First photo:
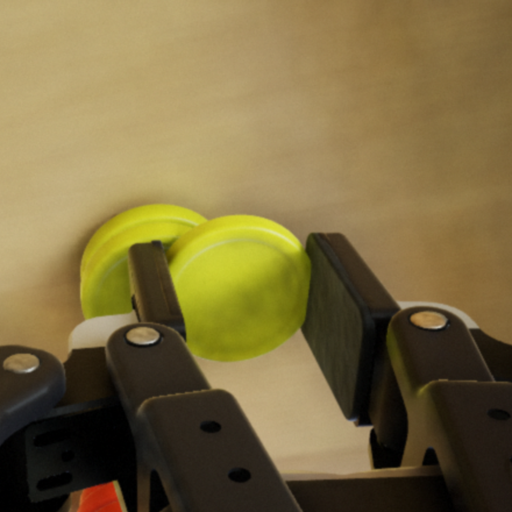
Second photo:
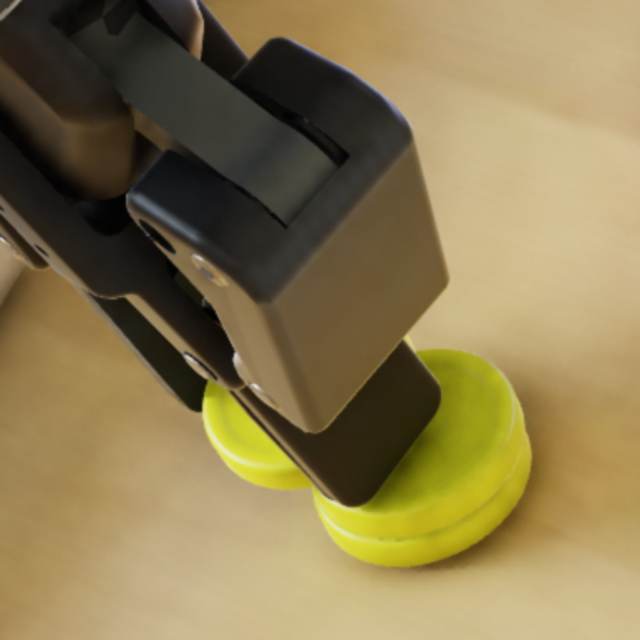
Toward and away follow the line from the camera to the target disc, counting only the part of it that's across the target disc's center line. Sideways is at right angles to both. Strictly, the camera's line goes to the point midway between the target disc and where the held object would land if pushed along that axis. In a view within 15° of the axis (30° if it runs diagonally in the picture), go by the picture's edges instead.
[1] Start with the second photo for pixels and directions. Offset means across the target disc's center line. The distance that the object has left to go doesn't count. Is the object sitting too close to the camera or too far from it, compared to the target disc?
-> Too far
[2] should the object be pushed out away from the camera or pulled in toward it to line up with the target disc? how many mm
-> pulled in toward the camera, 11.8 mm
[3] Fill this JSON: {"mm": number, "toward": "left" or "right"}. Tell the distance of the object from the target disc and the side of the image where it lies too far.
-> {"mm": 9.7, "toward": "left"}
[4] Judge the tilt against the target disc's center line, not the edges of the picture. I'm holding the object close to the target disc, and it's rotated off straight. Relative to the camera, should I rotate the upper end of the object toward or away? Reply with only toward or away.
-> away
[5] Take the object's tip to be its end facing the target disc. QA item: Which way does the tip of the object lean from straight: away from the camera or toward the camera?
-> The tip leans 4° away from the camera.
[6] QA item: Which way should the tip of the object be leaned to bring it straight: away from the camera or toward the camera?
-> The tip should be leaned 4° toward the camera.
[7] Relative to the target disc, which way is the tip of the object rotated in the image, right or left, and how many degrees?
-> Right, 5 degrees
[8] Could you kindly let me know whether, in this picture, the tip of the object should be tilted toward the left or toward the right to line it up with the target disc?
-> The tip should be tilted toward the left.
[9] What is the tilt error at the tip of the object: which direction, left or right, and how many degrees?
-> Right, 5°
